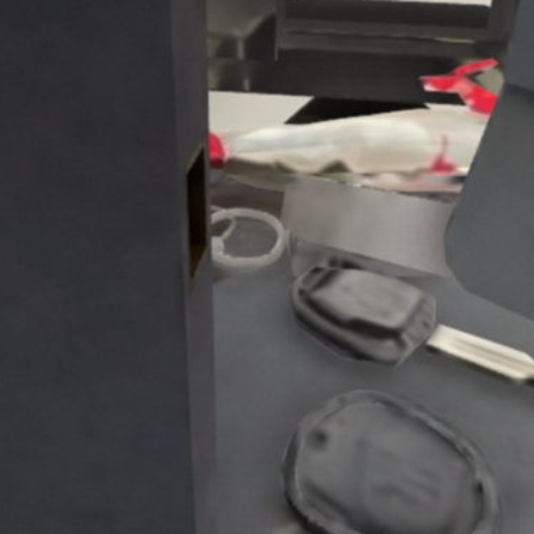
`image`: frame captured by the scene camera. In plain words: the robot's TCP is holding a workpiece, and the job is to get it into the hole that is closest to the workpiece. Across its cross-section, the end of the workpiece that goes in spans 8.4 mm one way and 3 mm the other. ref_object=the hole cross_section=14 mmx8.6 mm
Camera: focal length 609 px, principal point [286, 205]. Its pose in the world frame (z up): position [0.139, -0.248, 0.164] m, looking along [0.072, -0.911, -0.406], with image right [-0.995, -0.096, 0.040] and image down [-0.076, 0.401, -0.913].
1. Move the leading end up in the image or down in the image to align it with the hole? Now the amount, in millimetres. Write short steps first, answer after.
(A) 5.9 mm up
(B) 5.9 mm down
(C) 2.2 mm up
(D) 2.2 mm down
Leading end at [286, 202], hole at [197, 213]
Gap along the axis ≈ 10.1 mm
Pushed straight in, it lands at [210, 197]
Its miss has a component of 17.2 px up in the image
Scale that way ≈ 7.94 px/mm
Offset = 17.2 / 7.94 = 2.2 mm
Answer: D
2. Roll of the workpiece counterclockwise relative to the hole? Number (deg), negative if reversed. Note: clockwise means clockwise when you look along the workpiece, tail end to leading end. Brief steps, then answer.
Across its leading end, its midline runs from [282, 227] to [290, 178]
Matched to the hole, that would run from [286, 224] to [285, 180]
So it's rolled about 21° clockwise
Answer: -21
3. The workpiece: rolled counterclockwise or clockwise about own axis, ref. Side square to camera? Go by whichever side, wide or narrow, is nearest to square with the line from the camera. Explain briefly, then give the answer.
Across its leading end, its midline runs from [282, 227] to [290, 178]
Square to the camera, that would run from [280, 227] to [291, 178]
So it's rolled about 8° counterclockwise
Answer: Counterclockwise
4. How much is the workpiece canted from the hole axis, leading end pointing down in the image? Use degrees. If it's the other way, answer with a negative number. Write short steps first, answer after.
Leading end at [286, 202]
10 mm back along its center line: [357, 218]
If it were straight, that would be at [363, 208]
The difference has a component of 10.7 px down in the image
At about 7.92 px/mm, that's 10.7 / 7.92 = 1.4 mm
Its tail end leans asin(1.4 / 10) = 8° that way, so its leading end points up in the image
Answer: -8
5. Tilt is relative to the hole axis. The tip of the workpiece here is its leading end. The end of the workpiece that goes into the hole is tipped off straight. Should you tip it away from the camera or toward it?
toward
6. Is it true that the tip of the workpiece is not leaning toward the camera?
Yes
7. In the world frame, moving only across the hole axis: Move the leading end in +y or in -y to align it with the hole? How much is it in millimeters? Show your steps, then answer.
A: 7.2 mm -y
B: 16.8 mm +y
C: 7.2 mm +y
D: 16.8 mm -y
Move down in the image ≈ 2.2 mm, along [0.00, 0.42, -0.91]
Move away from the camera ≈ -6.9 mm, along [0.00, -0.91, -0.42]
y: 2.2 × 0.42 + -6.9 × -0.91 = 7.2 mm
Answer: C
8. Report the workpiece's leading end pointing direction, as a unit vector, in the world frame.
[0.92, -0.39, -0.03]
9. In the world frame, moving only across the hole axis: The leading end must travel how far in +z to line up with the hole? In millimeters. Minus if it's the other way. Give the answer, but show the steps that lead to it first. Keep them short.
Move down in the image ≈ 2.2 mm, along [0.00, 0.42, -0.91]
Move away from the camera ≈ -6.9 mm, along [0.00, -0.91, -0.42]
z: 2.2 × -0.91 + -6.9 × -0.42 = 0.9 mm
Answer: 0.9
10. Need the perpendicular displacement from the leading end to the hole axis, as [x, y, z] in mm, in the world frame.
[0.0, 7.2, 0.9]
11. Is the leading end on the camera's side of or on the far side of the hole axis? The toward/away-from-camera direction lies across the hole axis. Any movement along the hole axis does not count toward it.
Far side
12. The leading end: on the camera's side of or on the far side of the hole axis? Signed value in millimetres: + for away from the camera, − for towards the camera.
6.9
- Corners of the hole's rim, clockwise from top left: [203, 146], [206, 245], [191, 281], [186, 174]
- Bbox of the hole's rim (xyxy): [186, 146, 206, 281]
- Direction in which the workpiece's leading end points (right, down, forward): [-0.88, -0.20, 0.43]
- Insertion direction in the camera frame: [-0.99, -0.08, 0.07]
